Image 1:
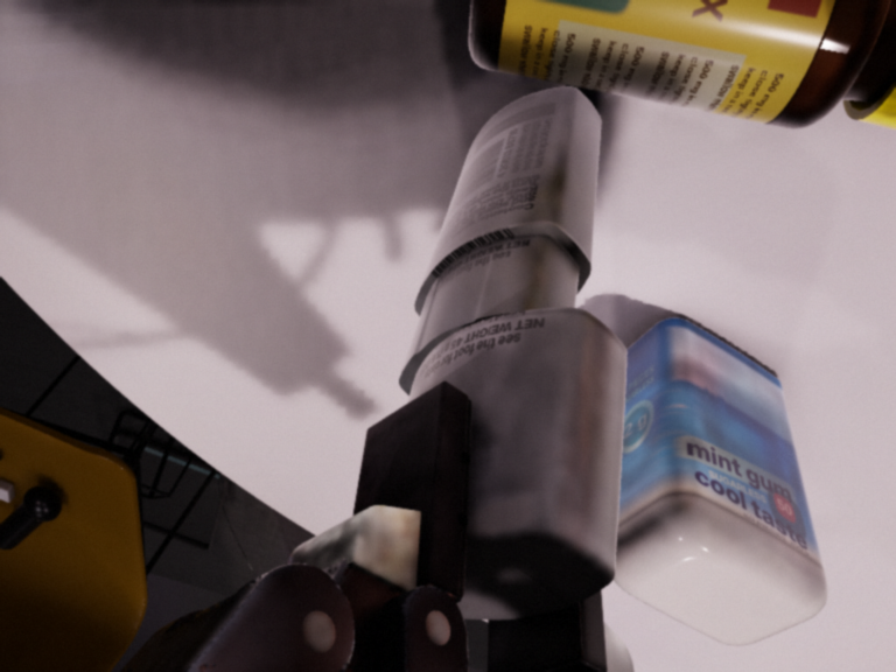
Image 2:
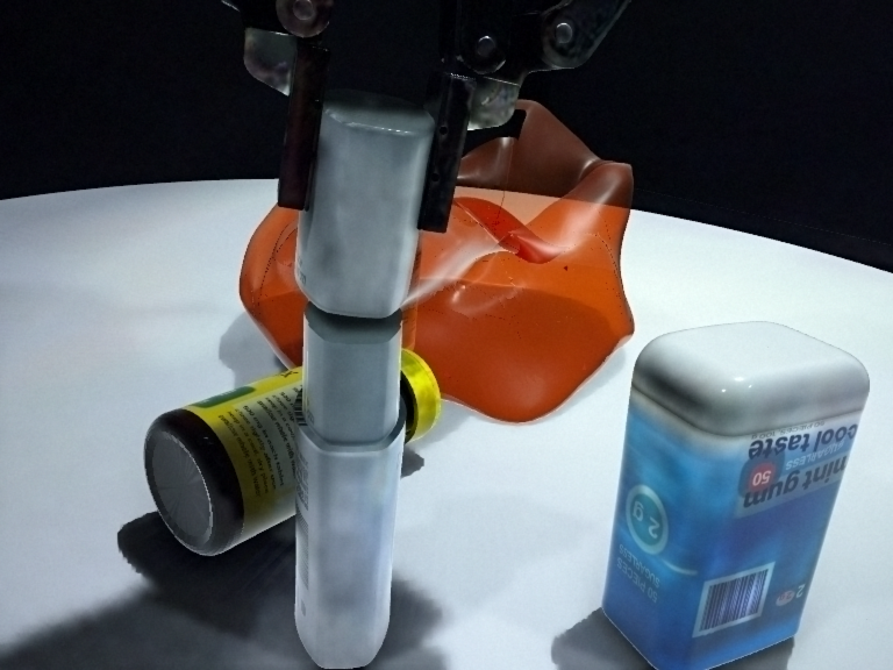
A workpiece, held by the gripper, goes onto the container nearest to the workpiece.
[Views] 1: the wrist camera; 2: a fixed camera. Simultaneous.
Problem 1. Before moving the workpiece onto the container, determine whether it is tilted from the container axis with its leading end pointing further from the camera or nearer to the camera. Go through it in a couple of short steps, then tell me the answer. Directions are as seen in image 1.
If it were straight, the workpiece would be seen about 46° from end-on
It's seen about 52° from end-on
Its rear end leans 52 - 46 = 6° further from the camera, so its leading end points nearer to the camera
So: nearer

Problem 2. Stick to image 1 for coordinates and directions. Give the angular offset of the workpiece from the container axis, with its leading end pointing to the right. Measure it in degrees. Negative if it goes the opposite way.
-1

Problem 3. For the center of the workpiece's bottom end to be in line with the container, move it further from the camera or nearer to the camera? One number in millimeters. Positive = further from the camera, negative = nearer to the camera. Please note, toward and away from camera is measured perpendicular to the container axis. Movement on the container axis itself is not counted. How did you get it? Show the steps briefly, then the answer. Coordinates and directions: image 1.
Image 1: leading end at (514, 368), container at (480, 370)
Image 2: leading end at (352, 278), container at (354, 311)
Let g be the gap along the axis, d the offset away from image 1's camera, and s the offset to the right in image 1
s ≈ 7.0 mm
In image 1 it looks -1.9 mm out along the axis: 0.73 g + 0.69 d - 0.02 s = -1.9
In image 2 it looks 8.9 mm out along the axis: 0.93 g - 0.26 d + 0.26 s = 8.9
Solving: g = 5.3 mm, d = -8.2 mm
So: 8.2

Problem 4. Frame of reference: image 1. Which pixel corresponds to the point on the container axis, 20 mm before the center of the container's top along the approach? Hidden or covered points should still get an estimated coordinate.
(464, 441)

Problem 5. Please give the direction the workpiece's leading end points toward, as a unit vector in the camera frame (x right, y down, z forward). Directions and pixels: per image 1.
[0.18, -0.76, 0.63]

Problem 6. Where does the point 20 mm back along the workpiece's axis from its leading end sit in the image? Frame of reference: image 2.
(362, 207)

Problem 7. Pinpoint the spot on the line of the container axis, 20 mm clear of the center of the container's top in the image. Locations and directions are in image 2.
(357, 237)

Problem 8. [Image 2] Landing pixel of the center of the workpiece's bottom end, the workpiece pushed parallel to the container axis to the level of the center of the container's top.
(351, 297)

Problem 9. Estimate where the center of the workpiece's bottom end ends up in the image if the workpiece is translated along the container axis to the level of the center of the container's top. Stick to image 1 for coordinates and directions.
(517, 350)

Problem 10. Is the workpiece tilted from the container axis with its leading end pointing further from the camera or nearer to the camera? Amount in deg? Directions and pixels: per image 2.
4° further

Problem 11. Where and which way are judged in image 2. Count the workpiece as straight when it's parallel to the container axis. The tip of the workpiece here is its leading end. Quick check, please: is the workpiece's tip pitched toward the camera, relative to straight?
No
